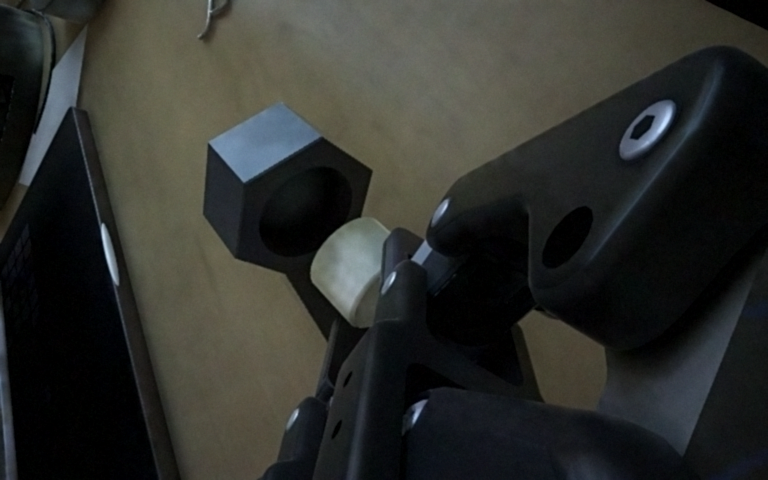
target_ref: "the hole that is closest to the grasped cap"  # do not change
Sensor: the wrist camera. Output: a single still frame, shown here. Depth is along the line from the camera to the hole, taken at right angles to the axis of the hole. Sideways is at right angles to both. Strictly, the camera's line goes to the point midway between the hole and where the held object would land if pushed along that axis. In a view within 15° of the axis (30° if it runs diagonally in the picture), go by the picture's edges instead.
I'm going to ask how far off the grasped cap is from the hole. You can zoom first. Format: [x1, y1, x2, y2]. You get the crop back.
[180, 80, 420, 320]
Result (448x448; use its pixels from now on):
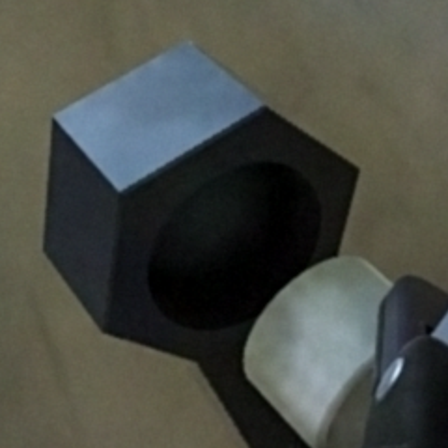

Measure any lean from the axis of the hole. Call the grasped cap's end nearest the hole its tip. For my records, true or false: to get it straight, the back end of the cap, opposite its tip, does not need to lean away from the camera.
True

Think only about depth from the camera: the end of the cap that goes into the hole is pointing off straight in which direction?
Toward the camera

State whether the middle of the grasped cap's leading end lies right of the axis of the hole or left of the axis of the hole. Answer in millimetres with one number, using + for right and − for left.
0.2

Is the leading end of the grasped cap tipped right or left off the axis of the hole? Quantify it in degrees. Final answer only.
left, 1.1°

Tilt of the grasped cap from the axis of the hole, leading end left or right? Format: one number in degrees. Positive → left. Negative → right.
1.1

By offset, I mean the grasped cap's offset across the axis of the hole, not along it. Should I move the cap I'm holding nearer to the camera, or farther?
I should move it nearer.
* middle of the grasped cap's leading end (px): (312, 324)
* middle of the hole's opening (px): (238, 249)
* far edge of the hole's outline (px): (283, 296)
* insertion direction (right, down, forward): [-0.59, -0.55, 0.60]
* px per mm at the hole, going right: 6.6
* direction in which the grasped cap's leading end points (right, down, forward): [-0.64, -0.59, 0.48]
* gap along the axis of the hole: 9.9 mm
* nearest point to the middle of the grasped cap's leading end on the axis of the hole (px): (272, 284)
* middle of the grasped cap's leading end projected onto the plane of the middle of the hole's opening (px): (279, 289)
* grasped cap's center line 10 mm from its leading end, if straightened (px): (348, 361)
